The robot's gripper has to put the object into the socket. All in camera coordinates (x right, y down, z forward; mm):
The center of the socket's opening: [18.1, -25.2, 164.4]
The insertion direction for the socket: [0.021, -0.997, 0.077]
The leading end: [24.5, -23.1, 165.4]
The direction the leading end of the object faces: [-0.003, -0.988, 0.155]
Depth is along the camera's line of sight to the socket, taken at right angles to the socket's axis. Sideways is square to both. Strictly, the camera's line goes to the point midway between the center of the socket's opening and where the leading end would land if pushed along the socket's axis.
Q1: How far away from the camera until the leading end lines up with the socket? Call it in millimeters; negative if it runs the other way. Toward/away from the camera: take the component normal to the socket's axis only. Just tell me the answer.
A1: -1.9
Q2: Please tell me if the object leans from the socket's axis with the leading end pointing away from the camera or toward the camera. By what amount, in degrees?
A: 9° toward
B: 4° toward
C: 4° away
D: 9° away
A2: C
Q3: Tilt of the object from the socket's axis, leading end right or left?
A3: Left
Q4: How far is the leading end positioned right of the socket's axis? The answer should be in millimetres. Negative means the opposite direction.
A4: 6.3
